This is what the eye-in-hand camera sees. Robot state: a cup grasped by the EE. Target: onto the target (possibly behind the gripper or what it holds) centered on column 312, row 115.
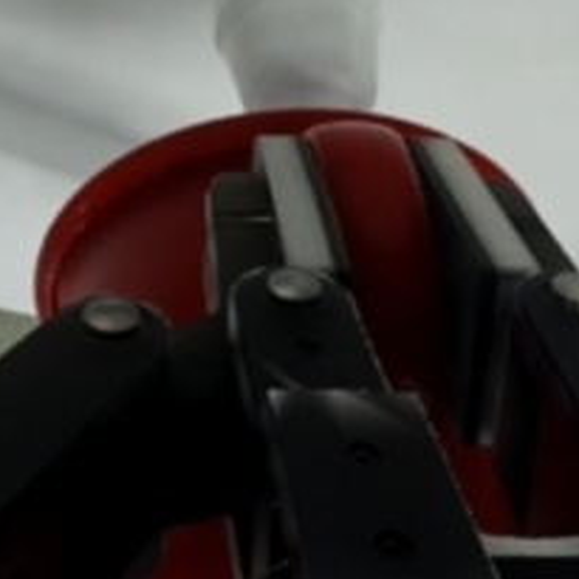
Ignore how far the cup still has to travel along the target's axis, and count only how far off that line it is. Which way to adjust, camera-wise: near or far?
Far.
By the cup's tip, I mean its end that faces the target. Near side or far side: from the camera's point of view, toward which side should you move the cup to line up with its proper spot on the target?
Far side
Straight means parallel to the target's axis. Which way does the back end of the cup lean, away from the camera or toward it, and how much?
Toward the camera, 7 degrees.
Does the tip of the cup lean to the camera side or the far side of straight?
It leans to the far side, by 7°.
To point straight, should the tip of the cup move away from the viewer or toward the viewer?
toward
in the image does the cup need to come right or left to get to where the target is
right
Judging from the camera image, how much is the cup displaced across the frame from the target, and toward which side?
9.2 mm toward the left
